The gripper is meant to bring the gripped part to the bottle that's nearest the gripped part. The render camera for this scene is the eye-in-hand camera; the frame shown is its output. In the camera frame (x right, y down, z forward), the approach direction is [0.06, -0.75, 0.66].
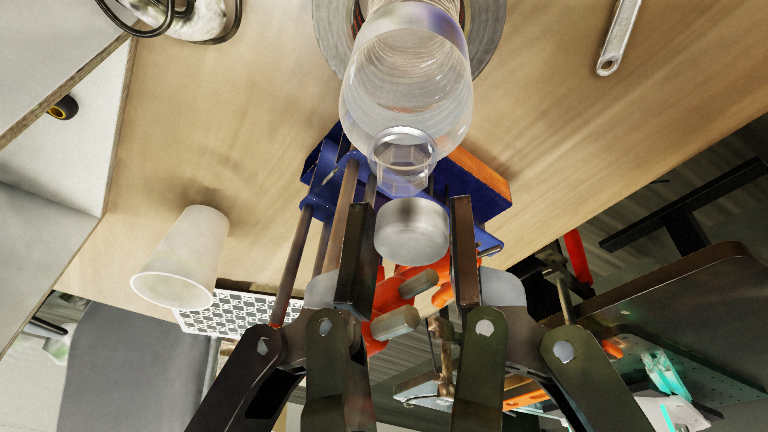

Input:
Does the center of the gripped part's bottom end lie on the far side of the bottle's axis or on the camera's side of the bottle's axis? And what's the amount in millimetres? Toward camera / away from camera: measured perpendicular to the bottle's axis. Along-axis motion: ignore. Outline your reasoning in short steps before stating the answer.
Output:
Leading end at (412, 221), bottle at (402, 178)
Gap along the axis ≈ 22.4 mm
Pushed straight on, it lands at (413, 178)
Its miss has a component of 0.6 px towards the camera
Scale that way ≈ 1.83 px/mm
Offset = 0.6 / 1.83 = 0.3 mm
=> Camera's side, 0.3 mm

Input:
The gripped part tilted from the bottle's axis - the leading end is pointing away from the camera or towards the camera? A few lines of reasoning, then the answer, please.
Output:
If it were straight, the gripped part would be seen about 49° from end-on
It's seen about 53° from end-on
Its rear end leans 53 - 49 = 4° away from the camera, so its leading end points towards the camera
=> Towards

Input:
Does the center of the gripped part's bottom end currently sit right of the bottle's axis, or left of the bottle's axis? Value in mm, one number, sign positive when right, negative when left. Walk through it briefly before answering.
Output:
Leading end at (412, 221), bottle at (402, 178)
Gap along the axis ≈ 22.4 mm
Pushed straight on, it lands at (413, 178)
Its miss has a component of 10.6 px right
Scale that way ≈ 2.5 px/mm
Offset = 10.6 / 2.5 = 4.2 mm
=> 4.2

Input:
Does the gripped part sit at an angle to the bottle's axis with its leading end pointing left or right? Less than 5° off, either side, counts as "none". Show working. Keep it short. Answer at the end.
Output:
Leading end at (412, 221)
10 mm back along its center line: (410, 244)
If it were straight, that would be at (412, 243)
The difference has a component of 1.0 px left
At about 2.91 px/mm, that's 1.0 / 2.91 = 0.3 mm
Its rear end leans asin(0.3 / 10) = 2° that way, so its leading end points right
=> none
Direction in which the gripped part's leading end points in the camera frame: [0.10, -0.79, 0.60]
